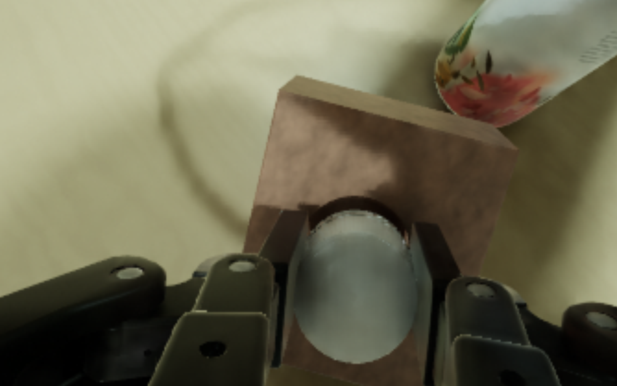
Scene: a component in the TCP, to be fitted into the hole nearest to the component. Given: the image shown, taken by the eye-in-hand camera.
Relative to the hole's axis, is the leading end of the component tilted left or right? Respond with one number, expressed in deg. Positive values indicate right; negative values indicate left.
-1
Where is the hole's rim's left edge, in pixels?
(302, 241)
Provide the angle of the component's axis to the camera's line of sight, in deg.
15°
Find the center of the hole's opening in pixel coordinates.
(355, 246)
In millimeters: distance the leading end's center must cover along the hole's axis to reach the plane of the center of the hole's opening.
12.0 mm
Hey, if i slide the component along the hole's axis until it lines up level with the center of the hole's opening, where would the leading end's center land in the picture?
(357, 246)
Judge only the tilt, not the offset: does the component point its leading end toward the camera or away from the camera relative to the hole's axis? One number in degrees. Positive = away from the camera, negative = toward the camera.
17
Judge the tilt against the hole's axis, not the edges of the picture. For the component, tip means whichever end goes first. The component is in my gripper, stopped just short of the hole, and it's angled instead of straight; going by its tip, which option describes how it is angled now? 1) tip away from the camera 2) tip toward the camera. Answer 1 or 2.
1
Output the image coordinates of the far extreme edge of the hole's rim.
(351, 294)
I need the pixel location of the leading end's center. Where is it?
(355, 268)
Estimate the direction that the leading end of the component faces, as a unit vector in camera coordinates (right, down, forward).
[0.02, 0.13, 0.99]
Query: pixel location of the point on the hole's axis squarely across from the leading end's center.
(353, 268)
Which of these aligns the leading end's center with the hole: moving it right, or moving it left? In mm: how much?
left, 0.5 mm
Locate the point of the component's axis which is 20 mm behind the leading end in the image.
(355, 292)
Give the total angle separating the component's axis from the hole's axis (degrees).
17°
